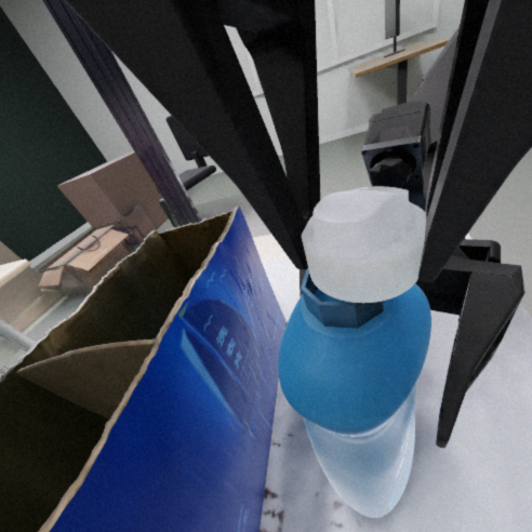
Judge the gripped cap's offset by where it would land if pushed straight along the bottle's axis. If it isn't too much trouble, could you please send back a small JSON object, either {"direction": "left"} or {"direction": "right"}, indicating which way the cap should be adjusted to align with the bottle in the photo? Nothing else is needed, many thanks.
{"direction": "left"}
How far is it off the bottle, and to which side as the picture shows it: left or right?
7 mm to the right
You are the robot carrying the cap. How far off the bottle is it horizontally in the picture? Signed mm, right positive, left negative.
+7 mm
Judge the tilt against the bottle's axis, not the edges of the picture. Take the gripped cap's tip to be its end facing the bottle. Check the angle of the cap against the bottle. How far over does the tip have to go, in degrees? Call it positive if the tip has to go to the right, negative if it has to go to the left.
+4°
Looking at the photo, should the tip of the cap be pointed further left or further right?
It should be pointed further right.
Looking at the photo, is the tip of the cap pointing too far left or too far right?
It's pointing too far left.
